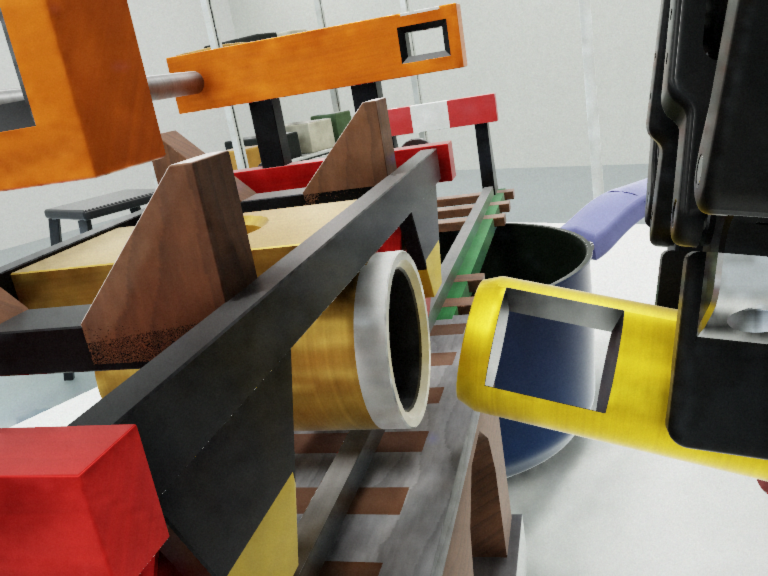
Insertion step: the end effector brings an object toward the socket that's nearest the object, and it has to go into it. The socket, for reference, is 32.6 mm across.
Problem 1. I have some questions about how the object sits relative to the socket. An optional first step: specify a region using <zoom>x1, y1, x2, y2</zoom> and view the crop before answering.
<zoom>260, 100, 690, 530</zoom>
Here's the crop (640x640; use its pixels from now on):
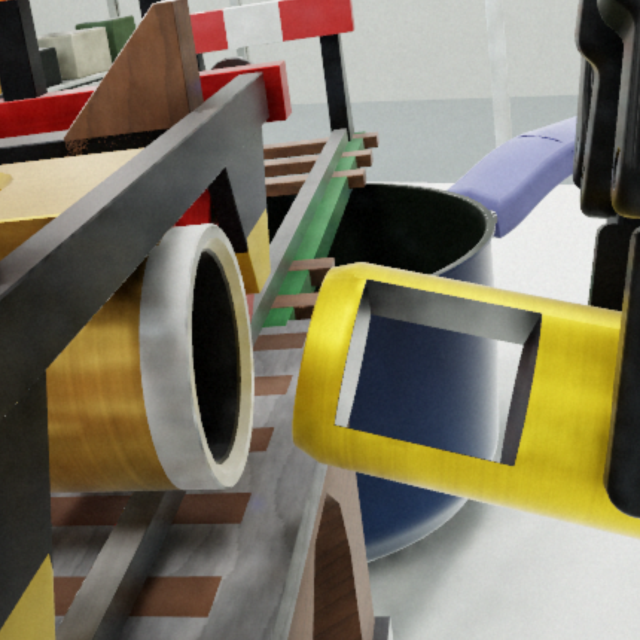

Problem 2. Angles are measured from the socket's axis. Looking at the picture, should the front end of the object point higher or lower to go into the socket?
lower

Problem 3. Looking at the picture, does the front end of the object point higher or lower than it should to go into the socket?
higher

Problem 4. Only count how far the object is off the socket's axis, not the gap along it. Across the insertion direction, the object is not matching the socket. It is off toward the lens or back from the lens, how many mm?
Back from the lens, 5.8 mm.

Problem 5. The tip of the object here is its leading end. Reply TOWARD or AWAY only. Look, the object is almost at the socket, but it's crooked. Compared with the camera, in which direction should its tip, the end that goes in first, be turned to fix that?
AWAY

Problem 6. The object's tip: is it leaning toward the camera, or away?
toward

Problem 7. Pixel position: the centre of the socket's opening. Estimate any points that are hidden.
(222, 353)

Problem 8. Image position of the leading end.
(313, 356)

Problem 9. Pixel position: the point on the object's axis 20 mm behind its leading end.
(441, 383)

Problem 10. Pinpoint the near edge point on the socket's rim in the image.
(192, 354)

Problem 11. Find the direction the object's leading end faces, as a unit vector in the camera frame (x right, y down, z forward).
[-0.95, -0.19, 0.24]

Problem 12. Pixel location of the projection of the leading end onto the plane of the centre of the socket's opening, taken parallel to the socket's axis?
(231, 359)

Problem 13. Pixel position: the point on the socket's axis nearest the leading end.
(307, 349)
